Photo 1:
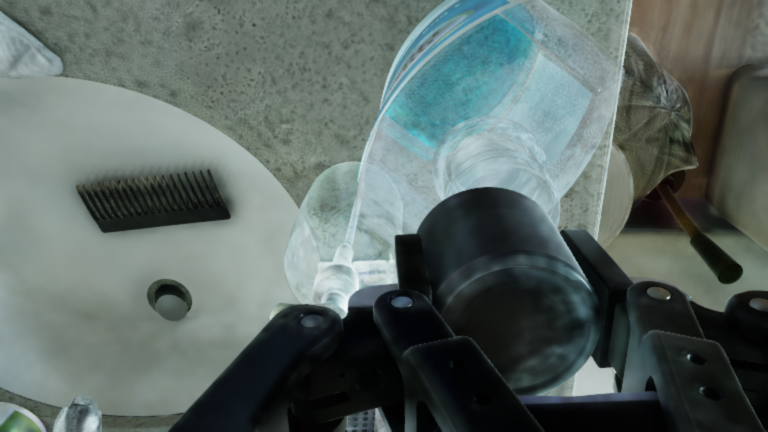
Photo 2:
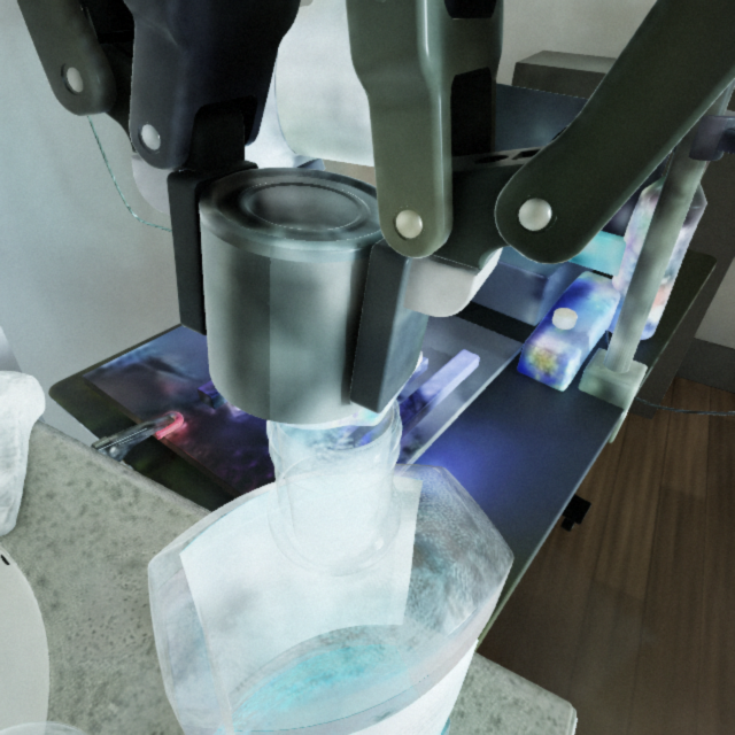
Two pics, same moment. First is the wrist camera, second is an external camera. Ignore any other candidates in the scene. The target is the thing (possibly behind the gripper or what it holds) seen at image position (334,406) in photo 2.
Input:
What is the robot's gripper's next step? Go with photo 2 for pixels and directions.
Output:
Swing the held object's rear end 4° left, pivoting on its leading end. Move the held object 8.8 mm right. Then guide it straight on.
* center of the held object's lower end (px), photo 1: (484, 252)
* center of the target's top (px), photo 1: (504, 217)
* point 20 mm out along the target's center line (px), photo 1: (513, 246)
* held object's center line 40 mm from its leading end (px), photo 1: (513, 327)
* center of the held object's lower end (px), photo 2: (299, 365)
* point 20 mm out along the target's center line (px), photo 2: (335, 345)
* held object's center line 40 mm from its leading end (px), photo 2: (305, 210)
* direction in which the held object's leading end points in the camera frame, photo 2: [-0.11, 0.78, 0.62]
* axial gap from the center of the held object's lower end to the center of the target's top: 14.1 mm
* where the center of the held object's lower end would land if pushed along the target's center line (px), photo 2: (301, 407)
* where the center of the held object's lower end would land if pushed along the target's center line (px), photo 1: (480, 231)
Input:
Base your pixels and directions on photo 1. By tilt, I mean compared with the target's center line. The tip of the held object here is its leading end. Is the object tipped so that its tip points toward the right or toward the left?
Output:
Its tip points toward the left.
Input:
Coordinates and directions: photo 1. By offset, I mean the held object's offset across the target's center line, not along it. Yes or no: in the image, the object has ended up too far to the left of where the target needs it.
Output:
Yes
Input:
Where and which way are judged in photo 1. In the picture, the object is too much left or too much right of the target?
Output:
Too much left
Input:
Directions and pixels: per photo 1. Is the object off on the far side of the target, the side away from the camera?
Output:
Yes
